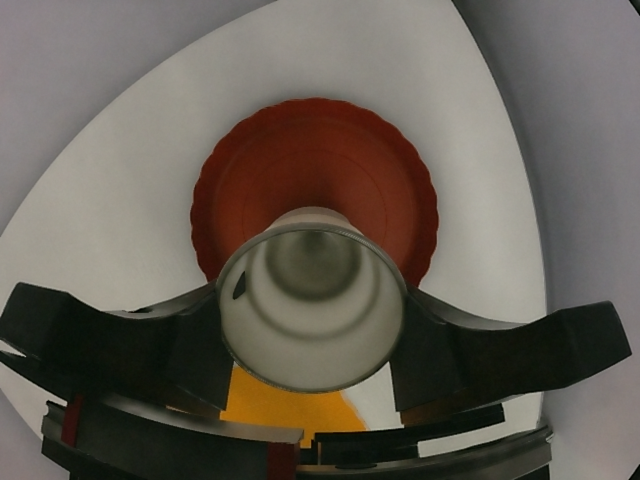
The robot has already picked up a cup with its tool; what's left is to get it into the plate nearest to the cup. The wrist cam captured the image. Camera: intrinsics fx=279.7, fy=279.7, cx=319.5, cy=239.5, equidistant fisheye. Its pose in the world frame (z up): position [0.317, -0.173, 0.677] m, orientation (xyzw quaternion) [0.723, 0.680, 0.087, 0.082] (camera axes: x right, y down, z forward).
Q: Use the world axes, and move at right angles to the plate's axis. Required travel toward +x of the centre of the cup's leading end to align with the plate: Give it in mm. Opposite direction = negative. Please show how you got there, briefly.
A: Move to the right ≈ 1.0 mm, along [0.06, 1.00, 0.00]
Move toward the bottom of the picture ≈ -17.5 mm, along [1.00, -0.06, 0.00]
x: 1.0 × 0.06 + -17.5 × 1.0 = -17.4 mm
Answer: -17.4
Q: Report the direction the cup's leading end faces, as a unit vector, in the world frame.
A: [-0.01, 0.00, -1.00]
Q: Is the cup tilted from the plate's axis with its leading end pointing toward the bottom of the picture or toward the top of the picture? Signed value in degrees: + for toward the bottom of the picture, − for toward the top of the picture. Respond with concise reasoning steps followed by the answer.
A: Leading end at (312, 257)
50 mm back along its center line: (311, 287)
If it were straight, that would be at (311, 286)
The difference has a component of 1.1 px toward the bottom of the picture
At about 1.85 px/mm, that's 1.1 / 1.85 = 0.6 mm
Its tail end leans asin(0.6 / 50) = 1° that way, so its leading end points toward the top of the picture
Answer: -1
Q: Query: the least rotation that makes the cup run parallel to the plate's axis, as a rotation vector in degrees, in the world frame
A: [0, -1, 0]
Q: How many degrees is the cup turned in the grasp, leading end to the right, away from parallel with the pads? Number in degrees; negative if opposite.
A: 0
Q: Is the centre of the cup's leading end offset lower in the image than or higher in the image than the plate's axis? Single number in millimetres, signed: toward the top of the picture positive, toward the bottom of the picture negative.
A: -17.5
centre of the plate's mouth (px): (314, 230)
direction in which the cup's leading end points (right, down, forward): [-0.01, -0.25, 0.97]
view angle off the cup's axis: 18°
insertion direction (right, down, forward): [-0.02, -0.24, 0.97]
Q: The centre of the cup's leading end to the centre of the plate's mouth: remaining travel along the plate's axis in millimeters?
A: Can't tell exactly when looking along the axis: probably 0 to 8 mm. A look from the side would settle it.
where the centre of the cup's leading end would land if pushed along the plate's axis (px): (312, 255)
